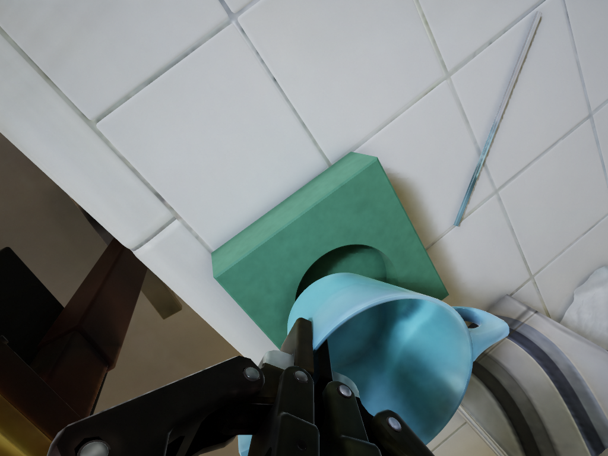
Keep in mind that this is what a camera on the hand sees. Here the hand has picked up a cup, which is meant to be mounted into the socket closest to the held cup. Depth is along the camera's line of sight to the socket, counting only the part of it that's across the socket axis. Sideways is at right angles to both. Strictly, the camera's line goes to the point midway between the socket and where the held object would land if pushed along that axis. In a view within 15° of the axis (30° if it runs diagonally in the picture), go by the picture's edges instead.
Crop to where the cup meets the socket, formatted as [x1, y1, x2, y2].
[180, 180, 410, 410]
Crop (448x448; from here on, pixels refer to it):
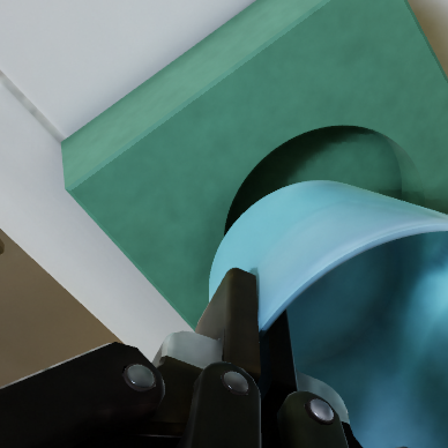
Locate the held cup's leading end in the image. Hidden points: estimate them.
(304, 271)
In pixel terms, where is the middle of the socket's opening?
(328, 227)
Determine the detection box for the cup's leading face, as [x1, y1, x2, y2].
[208, 179, 392, 357]
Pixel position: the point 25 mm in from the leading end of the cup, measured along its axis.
(336, 313)
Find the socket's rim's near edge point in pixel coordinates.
(272, 150)
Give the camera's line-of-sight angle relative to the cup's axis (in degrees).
38
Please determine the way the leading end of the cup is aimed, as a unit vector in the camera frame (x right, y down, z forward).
[-0.30, -0.25, 0.92]
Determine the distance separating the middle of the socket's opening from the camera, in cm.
24.2 cm
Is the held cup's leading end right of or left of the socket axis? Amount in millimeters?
15.9 mm left
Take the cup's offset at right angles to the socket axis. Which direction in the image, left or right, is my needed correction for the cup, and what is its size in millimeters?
Right, 15.9 mm
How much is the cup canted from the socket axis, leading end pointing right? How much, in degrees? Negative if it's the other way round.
-2
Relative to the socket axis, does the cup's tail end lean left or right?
right
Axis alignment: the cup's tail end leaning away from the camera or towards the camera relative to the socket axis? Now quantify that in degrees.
1° towards
